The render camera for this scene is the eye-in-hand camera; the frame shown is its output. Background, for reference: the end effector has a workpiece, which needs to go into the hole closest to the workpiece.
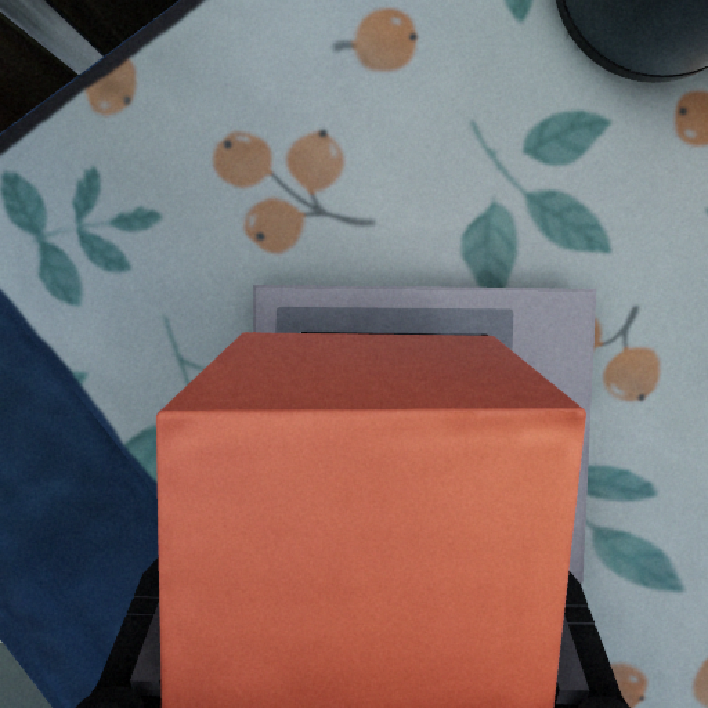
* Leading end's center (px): (361, 466)
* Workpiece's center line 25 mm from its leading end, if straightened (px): (361, 495)
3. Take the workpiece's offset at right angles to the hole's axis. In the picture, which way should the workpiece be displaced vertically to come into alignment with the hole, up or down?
Down
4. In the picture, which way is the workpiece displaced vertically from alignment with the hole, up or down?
Up
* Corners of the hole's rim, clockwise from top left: (291, 331), (489, 333), (482, 539), (291, 536)
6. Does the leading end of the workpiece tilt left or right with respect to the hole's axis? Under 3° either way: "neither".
neither
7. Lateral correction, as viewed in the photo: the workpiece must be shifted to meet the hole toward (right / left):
Right
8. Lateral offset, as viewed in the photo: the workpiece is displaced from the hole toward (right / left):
Left
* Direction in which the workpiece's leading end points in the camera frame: [0.01, -0.21, 0.98]
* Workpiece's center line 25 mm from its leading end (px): (361, 508)
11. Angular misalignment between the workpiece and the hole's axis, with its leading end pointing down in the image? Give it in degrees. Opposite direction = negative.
-7.0
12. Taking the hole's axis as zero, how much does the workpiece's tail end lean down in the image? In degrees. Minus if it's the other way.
7.0
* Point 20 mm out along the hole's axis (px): (391, 450)
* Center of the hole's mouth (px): (388, 436)
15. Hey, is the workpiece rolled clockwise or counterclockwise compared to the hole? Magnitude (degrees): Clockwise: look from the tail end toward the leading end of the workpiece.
Clockwise, 0.1°
